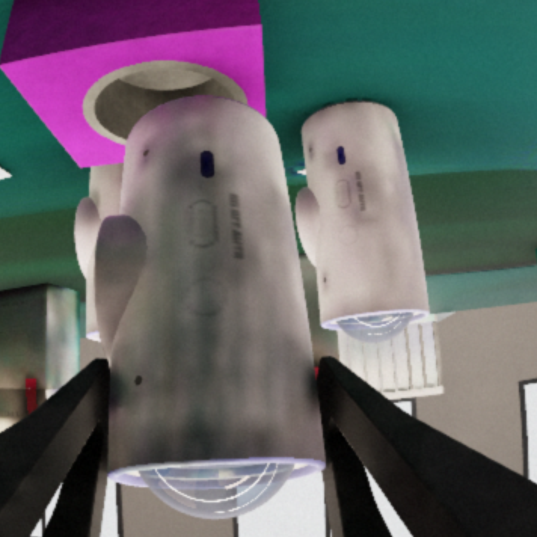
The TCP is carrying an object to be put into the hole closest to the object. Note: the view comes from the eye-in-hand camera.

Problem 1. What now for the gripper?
Tilt the object's rear end 16 degrees away from the camera, pivoting on its leading end. Shift the object 11.9 mm left and 8.3 mm away from the camera. Then guide it straight in.
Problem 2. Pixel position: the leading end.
(202, 152)
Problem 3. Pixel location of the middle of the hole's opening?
(165, 111)
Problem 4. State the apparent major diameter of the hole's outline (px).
141 px
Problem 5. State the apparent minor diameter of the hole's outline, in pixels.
77 px
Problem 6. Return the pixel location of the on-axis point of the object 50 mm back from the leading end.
(208, 295)
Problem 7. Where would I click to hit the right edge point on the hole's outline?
(236, 110)
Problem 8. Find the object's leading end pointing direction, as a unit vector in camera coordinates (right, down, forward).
[-0.04, -0.85, 0.52]
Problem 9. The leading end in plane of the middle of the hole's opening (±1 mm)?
no
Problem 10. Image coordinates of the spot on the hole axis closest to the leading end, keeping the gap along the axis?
(165, 164)
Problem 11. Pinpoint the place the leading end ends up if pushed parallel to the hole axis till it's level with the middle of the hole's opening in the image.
(200, 97)
